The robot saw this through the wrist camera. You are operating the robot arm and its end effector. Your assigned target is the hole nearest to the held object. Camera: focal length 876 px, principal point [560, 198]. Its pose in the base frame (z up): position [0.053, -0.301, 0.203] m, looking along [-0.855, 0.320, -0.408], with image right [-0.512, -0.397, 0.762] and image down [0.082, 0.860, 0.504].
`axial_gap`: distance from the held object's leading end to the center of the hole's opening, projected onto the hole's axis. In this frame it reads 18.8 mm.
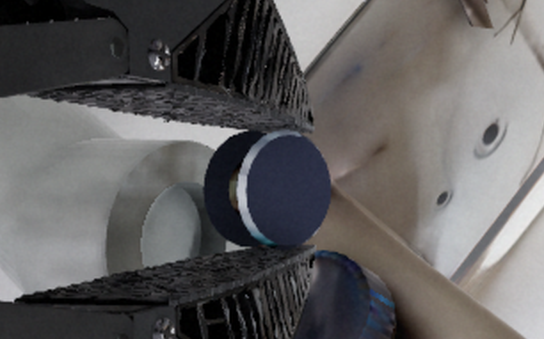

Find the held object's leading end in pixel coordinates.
[249, 188]
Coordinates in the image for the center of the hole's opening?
[186, 239]
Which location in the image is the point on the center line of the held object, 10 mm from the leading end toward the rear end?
[280, 190]
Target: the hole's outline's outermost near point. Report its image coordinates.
[139, 239]
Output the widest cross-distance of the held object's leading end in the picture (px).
117 px
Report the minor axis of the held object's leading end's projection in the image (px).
94 px
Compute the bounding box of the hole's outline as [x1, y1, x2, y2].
[140, 180, 227, 298]
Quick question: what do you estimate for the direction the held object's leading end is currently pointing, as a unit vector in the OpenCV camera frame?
[-0.85, -0.03, 0.52]
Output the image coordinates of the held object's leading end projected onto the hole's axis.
[253, 244]
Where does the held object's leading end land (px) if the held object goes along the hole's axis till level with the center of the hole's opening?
[181, 186]
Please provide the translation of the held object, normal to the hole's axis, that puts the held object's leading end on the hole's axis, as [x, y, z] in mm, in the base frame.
[-0.8, 11.1, 5.6]
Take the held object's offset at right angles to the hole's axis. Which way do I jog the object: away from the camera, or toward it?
away
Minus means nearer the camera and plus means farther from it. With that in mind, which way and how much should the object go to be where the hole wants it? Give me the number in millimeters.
+2.6 mm
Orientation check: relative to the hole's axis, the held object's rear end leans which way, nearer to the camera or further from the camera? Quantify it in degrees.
nearer, 11.4 degrees
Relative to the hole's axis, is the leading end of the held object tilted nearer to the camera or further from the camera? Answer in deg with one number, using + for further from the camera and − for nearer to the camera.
11.4
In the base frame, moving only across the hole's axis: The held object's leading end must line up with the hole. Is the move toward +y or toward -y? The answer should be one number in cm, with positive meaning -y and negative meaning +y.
-1.11
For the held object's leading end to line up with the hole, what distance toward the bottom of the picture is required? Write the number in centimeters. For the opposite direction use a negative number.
1.22
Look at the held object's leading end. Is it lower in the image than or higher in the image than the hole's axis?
higher
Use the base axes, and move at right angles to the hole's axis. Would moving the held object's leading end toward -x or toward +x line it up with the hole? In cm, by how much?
-x, 0.08 cm
